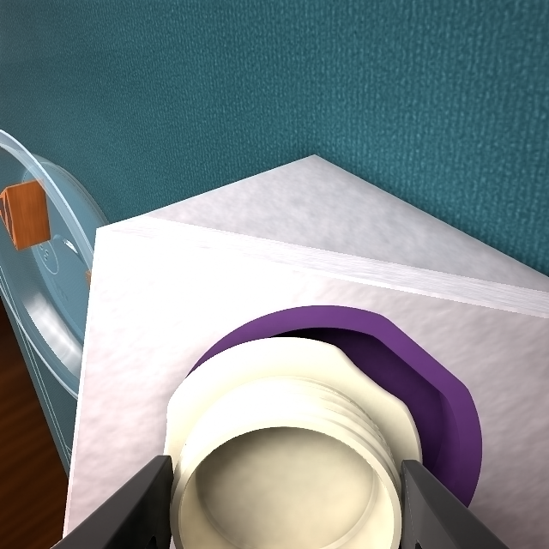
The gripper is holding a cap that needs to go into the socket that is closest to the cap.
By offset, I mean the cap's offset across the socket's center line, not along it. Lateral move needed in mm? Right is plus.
8.6 mm

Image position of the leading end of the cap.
(286, 461)

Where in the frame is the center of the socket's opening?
(321, 457)

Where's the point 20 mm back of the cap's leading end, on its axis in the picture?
(285, 517)

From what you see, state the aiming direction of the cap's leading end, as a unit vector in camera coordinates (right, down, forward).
[0.03, -0.20, 0.98]

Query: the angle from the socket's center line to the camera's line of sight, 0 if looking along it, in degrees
32°

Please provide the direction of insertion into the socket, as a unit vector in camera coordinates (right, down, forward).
[0.04, -0.21, 0.98]

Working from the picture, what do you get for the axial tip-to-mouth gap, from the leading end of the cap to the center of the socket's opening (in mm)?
1.5 mm

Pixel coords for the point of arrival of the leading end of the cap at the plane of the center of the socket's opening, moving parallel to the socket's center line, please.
(286, 457)
